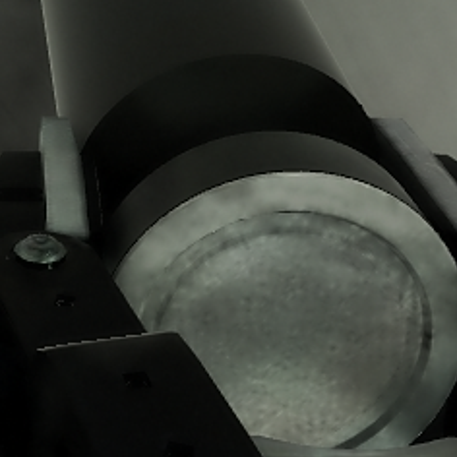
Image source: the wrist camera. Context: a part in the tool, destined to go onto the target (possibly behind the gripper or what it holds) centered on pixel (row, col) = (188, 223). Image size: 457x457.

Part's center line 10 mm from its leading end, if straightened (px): (277, 348)
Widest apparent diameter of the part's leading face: 347 px
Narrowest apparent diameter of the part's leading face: 297 px
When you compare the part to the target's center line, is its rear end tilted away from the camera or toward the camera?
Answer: Toward
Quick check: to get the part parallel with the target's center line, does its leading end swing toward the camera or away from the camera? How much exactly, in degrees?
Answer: Toward, 12.5 deg
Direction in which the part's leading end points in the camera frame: [0.01, -0.37, 0.93]
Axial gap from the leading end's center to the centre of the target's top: 18.6 mm
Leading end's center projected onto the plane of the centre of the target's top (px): (229, 199)
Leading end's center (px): (258, 290)
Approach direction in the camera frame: [-0.04, -0.56, 0.83]
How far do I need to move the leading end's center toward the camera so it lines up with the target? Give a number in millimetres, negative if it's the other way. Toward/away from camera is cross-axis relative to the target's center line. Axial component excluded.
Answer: 2.1
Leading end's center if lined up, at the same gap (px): (252, 278)
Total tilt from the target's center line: 12.6 deg
